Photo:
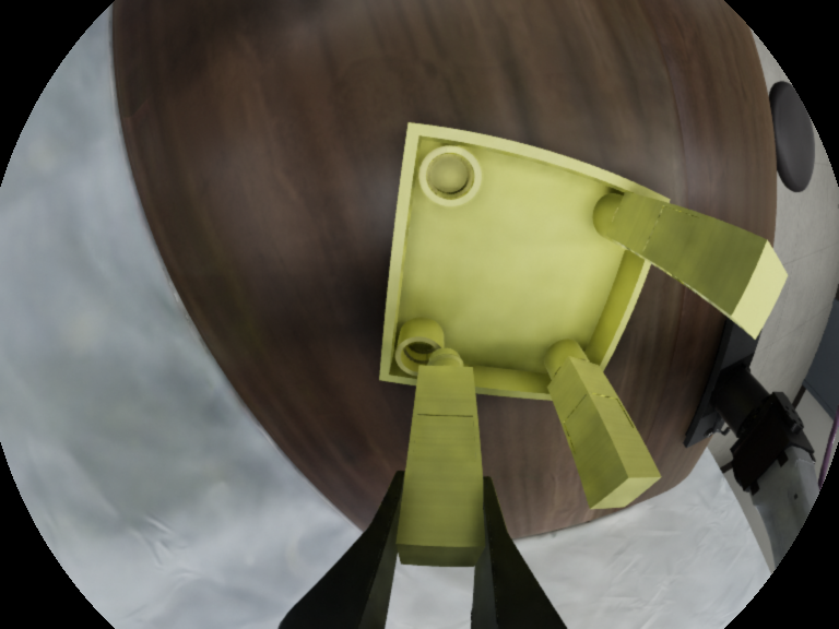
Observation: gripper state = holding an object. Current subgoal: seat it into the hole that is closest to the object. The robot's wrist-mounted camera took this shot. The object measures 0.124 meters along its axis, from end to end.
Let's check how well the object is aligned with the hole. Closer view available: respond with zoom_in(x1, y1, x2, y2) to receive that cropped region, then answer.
zoom_in(370, 320, 540, 490)
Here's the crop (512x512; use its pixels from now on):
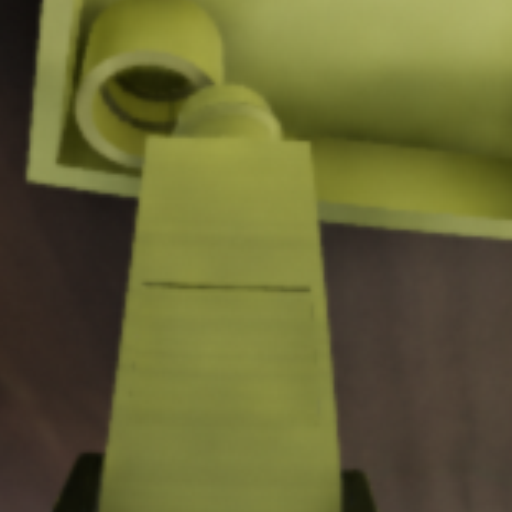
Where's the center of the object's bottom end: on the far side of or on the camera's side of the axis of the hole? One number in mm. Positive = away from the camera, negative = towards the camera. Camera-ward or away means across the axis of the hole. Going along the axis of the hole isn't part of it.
1.1
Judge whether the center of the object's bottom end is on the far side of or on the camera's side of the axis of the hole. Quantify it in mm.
Far side, 1.1 mm
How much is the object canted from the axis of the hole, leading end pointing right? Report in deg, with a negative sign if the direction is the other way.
1
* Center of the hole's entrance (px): (148, 112)
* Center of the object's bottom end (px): (225, 121)
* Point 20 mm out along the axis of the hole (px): (142, 171)
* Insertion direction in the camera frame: [0.06, -0.47, 0.88]
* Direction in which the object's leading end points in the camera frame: [0.08, -0.47, 0.88]
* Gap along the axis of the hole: 0.7 mm
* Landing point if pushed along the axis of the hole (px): (225, 119)
